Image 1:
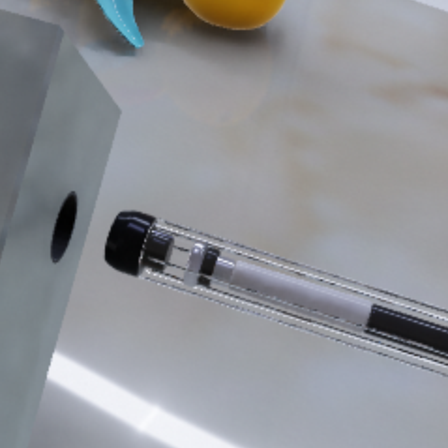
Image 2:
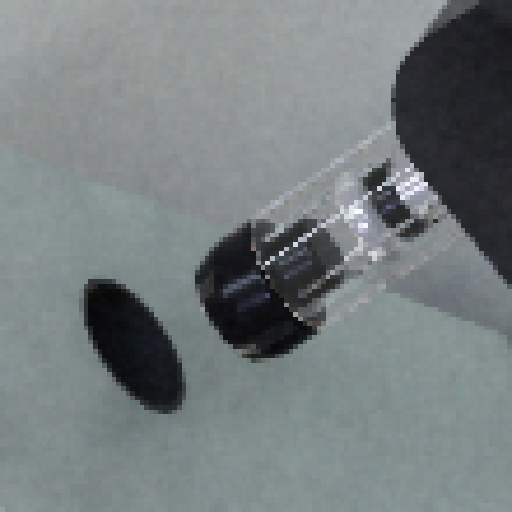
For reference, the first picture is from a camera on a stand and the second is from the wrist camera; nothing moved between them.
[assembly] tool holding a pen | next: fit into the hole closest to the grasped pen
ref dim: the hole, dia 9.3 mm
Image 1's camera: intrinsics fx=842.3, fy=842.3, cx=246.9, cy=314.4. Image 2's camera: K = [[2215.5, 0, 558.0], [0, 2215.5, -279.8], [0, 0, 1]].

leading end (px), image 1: (112, 236)
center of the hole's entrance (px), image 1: (64, 227)
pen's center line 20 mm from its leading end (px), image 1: (253, 281)
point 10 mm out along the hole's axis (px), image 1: (133, 246)
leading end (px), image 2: (227, 313)
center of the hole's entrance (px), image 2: (134, 344)
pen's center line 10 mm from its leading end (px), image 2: (350, 230)
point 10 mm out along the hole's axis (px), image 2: (250, 260)
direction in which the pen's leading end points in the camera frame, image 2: [-0.81, 0.57, 0.11]
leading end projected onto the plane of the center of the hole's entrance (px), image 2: (141, 375)
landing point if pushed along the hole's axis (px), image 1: (61, 221)
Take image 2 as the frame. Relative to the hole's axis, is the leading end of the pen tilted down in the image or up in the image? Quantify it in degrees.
2° up
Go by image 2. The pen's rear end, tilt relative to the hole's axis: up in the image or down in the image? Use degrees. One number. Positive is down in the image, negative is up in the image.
2
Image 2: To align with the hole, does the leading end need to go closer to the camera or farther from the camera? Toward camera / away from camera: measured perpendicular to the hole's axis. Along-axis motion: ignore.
farther
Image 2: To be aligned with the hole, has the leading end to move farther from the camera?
yes
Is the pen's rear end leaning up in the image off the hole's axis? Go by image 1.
no
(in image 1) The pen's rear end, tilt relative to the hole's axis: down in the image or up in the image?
down
